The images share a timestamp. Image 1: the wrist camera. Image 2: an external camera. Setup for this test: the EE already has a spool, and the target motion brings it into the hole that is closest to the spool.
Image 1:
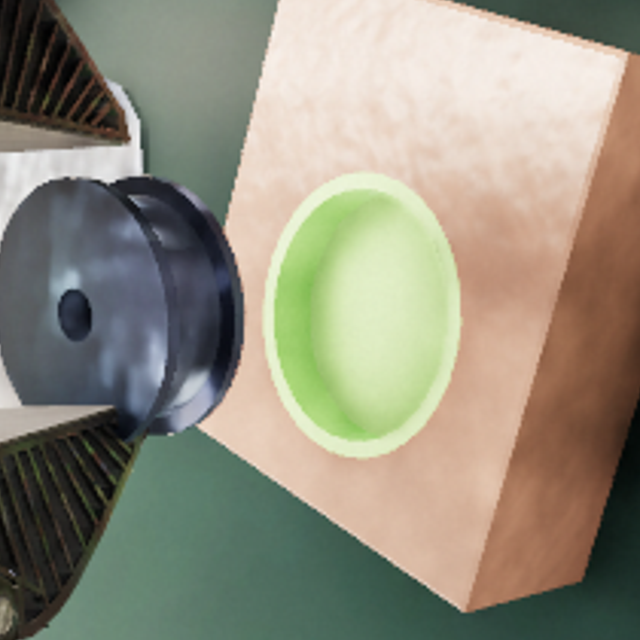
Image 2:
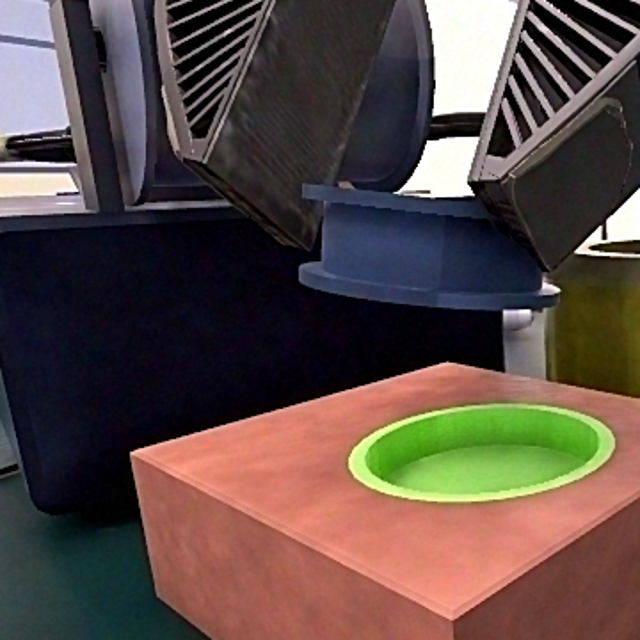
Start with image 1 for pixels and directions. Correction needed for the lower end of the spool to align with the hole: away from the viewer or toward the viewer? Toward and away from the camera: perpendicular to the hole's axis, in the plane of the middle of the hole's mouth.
toward

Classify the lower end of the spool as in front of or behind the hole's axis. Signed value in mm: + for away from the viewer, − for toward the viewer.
+12.3

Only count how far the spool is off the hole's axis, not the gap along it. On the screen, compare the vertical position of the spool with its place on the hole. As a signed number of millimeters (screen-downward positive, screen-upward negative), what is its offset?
-1.0 mm

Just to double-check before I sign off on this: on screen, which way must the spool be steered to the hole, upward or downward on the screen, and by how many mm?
Downward, 1.0 mm

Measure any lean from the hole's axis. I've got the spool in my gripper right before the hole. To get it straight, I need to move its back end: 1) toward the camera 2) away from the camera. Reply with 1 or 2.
2

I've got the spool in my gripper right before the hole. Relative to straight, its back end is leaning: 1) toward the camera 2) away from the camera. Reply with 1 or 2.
1

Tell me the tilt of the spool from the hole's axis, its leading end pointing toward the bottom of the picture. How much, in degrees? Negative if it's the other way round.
-7

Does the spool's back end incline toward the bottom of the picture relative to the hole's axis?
yes

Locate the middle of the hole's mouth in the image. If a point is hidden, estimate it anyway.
(355, 314)

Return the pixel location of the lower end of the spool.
(153, 305)

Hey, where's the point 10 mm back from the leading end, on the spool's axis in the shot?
(99, 312)

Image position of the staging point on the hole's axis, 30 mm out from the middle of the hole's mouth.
(207, 312)

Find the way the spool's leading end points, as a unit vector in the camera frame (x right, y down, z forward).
[0.53, -0.08, 0.85]

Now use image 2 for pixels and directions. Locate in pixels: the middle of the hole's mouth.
(484, 444)

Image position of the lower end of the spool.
(434, 289)

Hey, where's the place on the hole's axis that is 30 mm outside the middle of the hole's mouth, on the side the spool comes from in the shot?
(474, 284)

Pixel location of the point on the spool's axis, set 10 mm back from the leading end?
(438, 226)

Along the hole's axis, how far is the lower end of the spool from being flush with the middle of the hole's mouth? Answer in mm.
31.1 mm

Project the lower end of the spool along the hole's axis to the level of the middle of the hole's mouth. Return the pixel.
(447, 468)

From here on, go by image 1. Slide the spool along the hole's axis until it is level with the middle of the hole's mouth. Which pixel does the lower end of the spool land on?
(307, 307)
